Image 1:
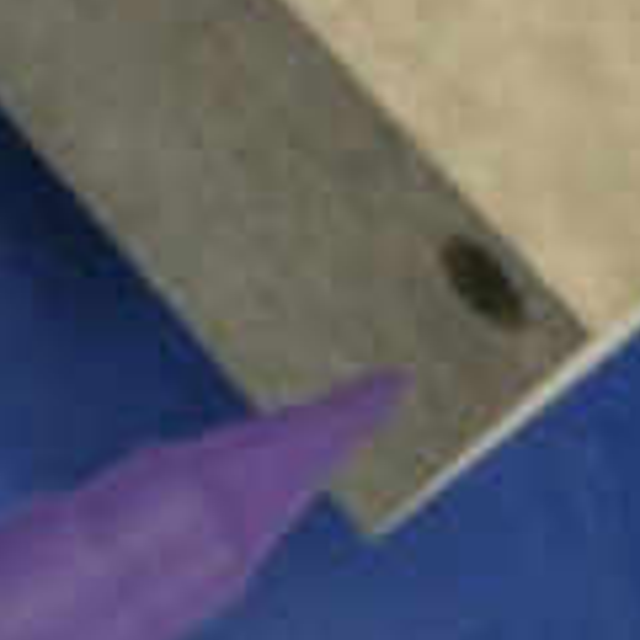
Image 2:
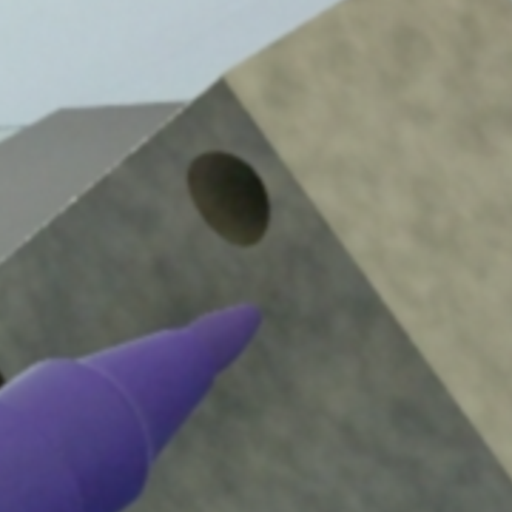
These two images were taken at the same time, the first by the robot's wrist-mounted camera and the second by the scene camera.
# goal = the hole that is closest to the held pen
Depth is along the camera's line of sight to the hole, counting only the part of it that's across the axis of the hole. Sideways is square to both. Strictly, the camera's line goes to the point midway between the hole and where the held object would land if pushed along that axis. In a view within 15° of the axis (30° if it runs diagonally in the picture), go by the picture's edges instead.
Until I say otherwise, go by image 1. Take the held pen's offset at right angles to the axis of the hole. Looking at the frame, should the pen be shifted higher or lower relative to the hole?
Higher
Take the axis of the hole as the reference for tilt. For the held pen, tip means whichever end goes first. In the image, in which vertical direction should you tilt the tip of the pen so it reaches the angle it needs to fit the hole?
Up
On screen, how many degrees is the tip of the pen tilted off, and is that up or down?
4°, down
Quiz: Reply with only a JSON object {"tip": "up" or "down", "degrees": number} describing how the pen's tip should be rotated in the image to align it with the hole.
{"tip": "up", "degrees": 4}
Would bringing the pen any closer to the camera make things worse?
No
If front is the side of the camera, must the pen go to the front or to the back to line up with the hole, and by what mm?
To the front, 8.8 mm.
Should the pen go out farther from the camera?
No
